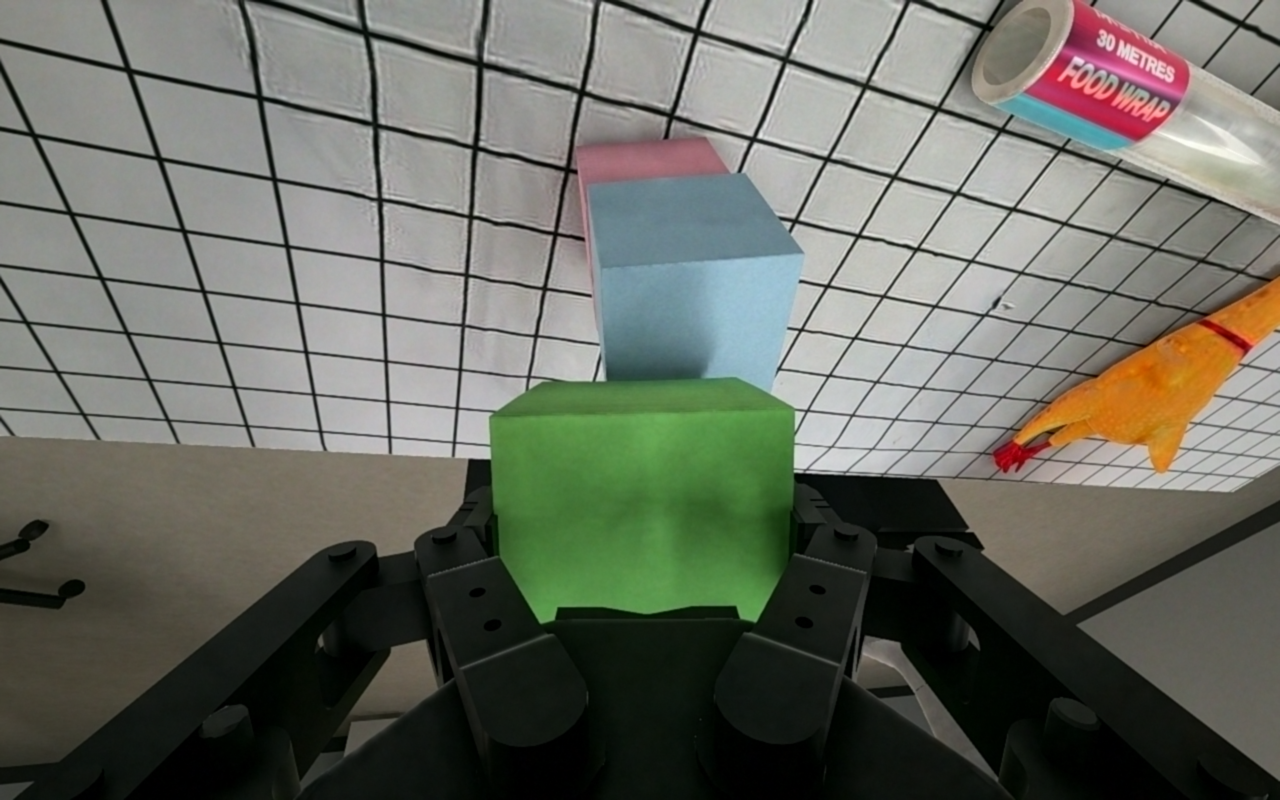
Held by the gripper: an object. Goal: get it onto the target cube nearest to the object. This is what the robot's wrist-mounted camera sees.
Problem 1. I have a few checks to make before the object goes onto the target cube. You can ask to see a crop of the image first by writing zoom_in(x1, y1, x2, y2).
zoom_in(290, 200, 890, 800)
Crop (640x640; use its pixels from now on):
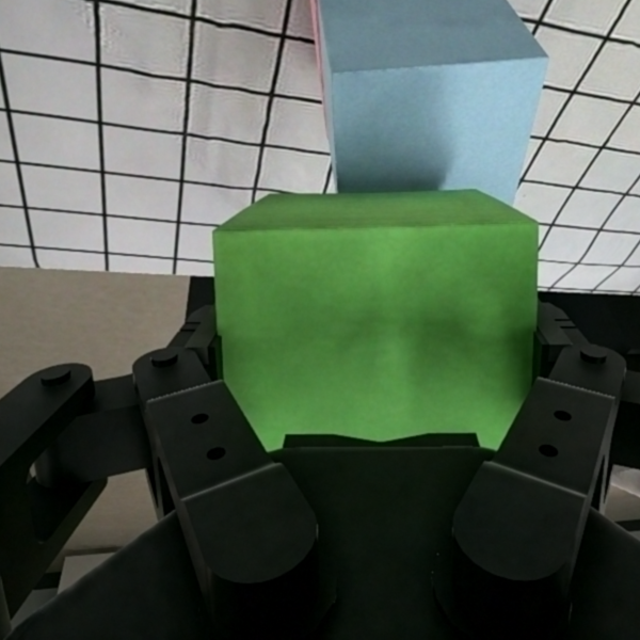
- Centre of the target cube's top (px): (434, 156)
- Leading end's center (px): (374, 288)
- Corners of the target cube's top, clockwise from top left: (327, 74), (552, 56), (512, 216), (340, 235)
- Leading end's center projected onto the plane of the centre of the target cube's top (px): (363, 226)
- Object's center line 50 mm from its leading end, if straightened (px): (398, 425)
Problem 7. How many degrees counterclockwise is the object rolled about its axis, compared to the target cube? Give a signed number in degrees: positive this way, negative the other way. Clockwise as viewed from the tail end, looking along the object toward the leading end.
-2
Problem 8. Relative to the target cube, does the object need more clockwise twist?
No.
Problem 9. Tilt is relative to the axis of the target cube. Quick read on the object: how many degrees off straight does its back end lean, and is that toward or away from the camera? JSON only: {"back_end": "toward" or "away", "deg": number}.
{"back_end": "toward", "deg": 37}
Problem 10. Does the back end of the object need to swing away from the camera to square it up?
Yes
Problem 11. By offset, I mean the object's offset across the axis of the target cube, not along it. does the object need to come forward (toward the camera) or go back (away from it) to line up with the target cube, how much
forward, 26.6 mm
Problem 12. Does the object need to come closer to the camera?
Yes.
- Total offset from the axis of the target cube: 41.7 mm
